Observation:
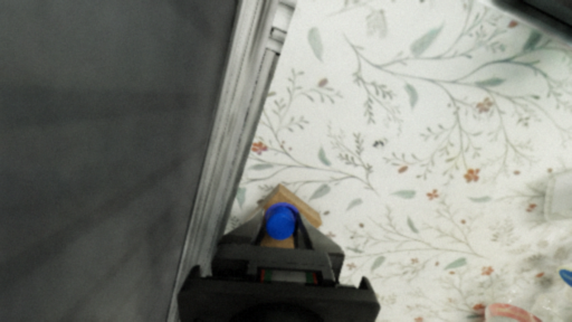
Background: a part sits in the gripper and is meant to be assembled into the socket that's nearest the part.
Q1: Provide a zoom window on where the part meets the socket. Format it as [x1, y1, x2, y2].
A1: [210, 150, 330, 270]
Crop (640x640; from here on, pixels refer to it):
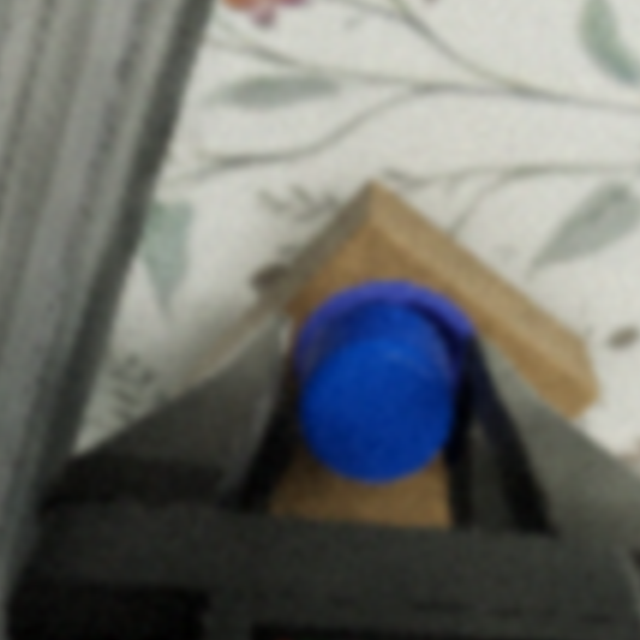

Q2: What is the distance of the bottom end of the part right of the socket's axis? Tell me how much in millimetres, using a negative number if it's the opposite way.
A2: -2.5

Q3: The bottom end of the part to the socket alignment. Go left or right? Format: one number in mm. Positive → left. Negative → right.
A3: -2.5

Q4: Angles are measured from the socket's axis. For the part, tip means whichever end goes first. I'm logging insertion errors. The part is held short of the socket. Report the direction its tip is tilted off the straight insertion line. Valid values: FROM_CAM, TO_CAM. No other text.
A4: FROM_CAM

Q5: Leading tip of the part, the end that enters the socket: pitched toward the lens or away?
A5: Away

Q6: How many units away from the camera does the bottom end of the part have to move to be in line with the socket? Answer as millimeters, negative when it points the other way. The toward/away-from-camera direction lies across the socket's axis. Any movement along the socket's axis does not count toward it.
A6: 0.5
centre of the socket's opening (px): (388,363)
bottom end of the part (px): (376,369)
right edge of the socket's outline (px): (464,366)
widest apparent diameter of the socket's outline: 152 px
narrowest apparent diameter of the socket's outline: 129 px
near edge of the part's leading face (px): (378,301)
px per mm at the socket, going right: 4.8
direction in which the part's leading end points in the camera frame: [-0.02, -0.20, 0.98]
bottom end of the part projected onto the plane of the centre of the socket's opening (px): (376,361)
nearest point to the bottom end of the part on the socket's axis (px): (388,371)
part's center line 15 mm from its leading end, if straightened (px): (373,418)
